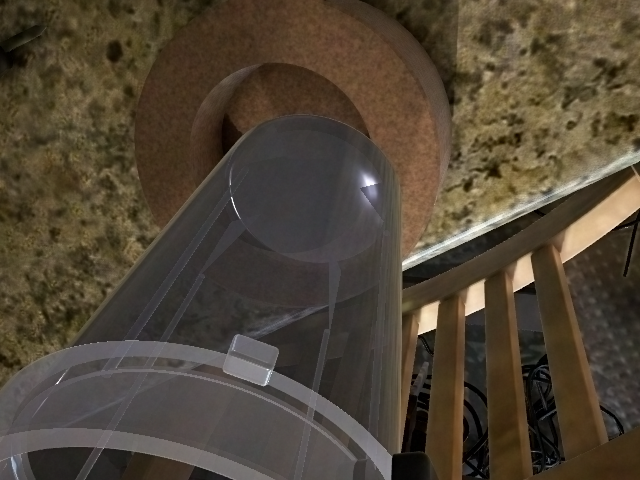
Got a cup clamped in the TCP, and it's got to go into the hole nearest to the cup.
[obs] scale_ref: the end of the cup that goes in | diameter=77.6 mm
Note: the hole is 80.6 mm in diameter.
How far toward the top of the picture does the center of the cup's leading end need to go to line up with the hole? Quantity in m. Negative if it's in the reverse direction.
+0.009
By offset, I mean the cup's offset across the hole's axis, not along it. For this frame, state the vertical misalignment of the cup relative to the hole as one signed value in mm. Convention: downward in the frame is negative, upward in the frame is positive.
-9 mm
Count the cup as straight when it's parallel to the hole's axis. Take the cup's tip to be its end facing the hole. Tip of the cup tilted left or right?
Left
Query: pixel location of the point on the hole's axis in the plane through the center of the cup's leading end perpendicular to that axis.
[266, 170]
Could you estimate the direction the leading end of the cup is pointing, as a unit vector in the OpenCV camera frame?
[0.18, -0.56, 0.81]
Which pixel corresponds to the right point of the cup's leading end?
[401, 199]
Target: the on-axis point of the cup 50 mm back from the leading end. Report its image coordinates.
[283, 272]
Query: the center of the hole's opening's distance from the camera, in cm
29.0 cm
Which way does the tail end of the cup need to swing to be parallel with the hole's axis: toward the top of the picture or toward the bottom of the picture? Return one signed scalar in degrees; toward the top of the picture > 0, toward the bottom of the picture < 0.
+15
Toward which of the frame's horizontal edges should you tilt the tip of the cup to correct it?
Toward the bottom edge
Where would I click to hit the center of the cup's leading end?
[310, 196]
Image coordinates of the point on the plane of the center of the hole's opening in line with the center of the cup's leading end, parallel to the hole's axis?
[320, 186]
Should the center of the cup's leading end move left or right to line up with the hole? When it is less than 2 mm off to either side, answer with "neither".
Left
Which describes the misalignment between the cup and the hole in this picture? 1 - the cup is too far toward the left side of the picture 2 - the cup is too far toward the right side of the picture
2
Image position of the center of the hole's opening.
[278, 162]
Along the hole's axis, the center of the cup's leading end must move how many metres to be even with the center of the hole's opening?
0.016 m
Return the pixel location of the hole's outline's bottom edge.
[280, 252]
